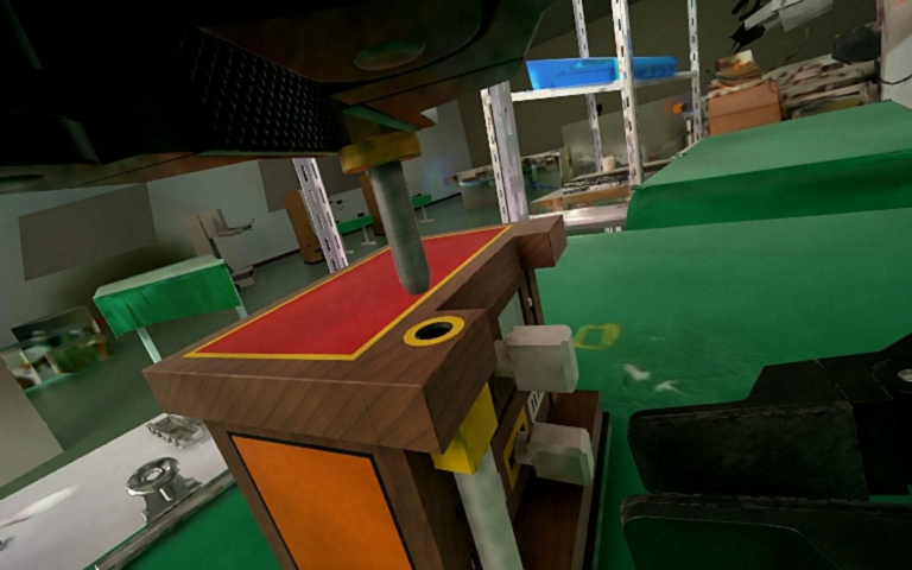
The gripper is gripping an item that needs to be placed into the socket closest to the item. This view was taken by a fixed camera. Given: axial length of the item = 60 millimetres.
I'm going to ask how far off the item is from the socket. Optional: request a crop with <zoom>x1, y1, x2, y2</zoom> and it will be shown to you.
<zoom>260, 150, 580, 470</zoom>
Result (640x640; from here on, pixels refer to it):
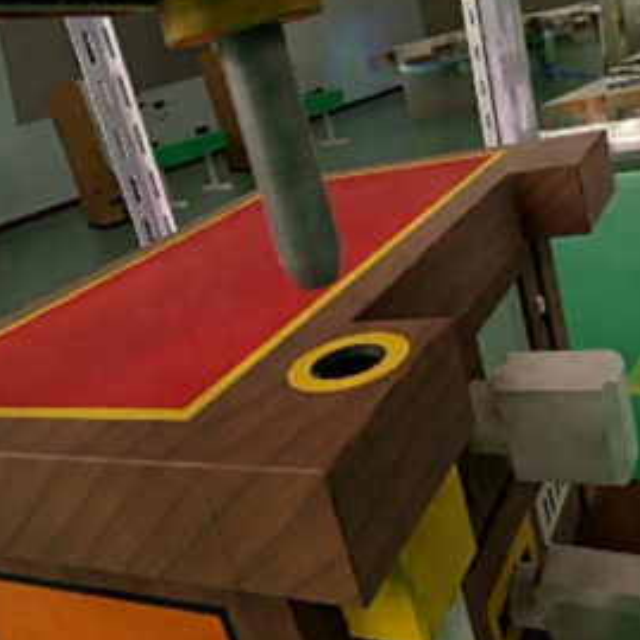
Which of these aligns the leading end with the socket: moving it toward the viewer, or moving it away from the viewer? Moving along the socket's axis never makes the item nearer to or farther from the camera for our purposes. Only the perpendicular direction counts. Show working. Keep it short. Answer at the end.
Leading end at (319, 284), socket at (348, 360)
Gap along the axis ≈ 9.8 mm
Pushed straight in, it lands at (344, 374)
Its miss has a component of 12.3 px toward the viewer
Scale that way ≈ 3.9 px/mm
Offset = 12.3 / 3.9 = 3.2 mm
Answer: away
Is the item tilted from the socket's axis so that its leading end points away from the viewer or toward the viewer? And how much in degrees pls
1° toward
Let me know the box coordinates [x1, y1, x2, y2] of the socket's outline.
[314, 344, 382, 377]
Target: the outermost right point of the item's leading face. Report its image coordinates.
(344, 277)
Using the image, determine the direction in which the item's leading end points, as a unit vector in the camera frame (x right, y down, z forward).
[0.23, 0.93, 0.28]
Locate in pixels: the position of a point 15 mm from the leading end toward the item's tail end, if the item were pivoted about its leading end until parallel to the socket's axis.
(274, 131)
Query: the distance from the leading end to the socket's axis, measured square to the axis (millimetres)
3.2
